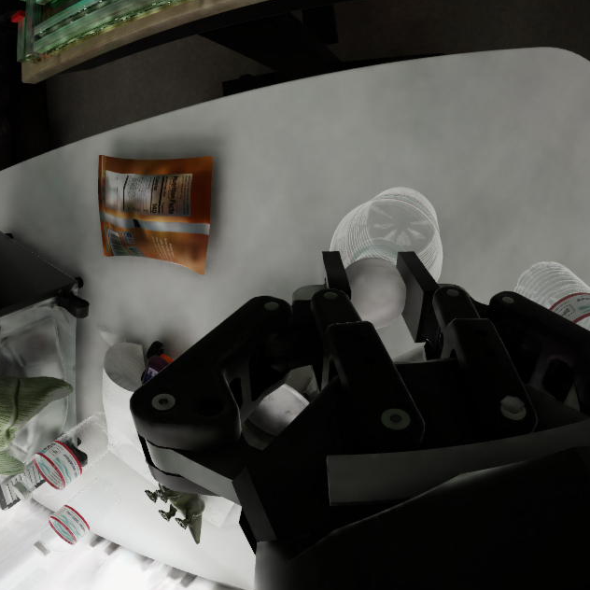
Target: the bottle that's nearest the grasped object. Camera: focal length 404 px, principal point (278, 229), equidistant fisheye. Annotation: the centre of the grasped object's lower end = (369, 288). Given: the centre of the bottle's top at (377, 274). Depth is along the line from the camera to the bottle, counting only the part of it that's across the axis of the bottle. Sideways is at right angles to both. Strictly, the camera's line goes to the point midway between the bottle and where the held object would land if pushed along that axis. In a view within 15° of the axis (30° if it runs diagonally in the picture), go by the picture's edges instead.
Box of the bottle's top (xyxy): [348, 244, 407, 303]
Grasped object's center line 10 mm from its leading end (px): (374, 300)
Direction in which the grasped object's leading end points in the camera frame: [0.03, -0.31, 0.95]
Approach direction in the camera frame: [0.35, -0.16, 0.92]
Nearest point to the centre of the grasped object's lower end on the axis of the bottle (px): (371, 288)
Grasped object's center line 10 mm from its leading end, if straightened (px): (365, 296)
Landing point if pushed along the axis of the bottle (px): (376, 274)
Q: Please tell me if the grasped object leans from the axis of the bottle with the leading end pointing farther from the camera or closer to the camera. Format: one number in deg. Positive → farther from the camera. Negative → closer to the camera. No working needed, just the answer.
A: -2
